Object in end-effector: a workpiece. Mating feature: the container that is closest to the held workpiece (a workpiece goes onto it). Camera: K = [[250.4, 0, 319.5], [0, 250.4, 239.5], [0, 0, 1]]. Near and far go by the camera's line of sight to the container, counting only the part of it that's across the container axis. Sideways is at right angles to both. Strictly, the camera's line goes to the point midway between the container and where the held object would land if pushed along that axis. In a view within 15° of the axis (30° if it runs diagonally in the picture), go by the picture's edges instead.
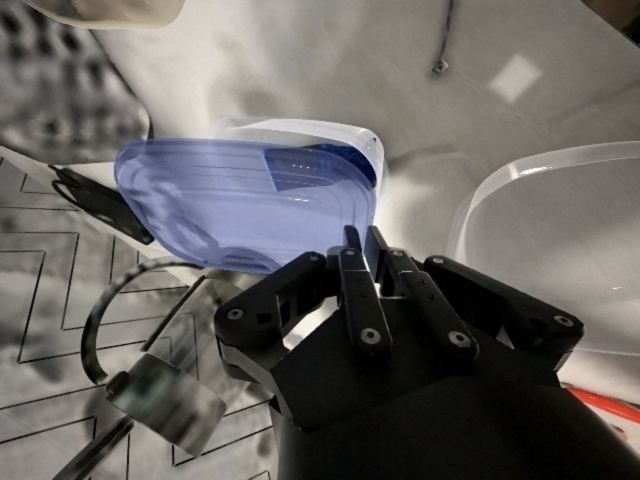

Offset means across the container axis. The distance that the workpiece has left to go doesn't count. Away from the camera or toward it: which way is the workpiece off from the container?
away
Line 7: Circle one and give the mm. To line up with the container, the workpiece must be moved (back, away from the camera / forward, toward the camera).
Forward, toward the camera, 2.1 mm
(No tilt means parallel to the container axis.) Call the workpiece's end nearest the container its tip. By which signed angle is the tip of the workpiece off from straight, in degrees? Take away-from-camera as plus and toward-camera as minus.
+5°
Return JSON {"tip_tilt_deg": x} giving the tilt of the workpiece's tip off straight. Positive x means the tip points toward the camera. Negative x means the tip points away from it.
{"tip_tilt_deg": -5}
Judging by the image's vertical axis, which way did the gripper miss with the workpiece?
Up
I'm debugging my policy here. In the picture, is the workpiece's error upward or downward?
Upward
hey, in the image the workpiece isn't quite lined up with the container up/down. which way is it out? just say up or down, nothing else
up
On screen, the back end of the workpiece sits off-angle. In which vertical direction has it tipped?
Down
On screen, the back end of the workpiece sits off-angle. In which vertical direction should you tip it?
Up
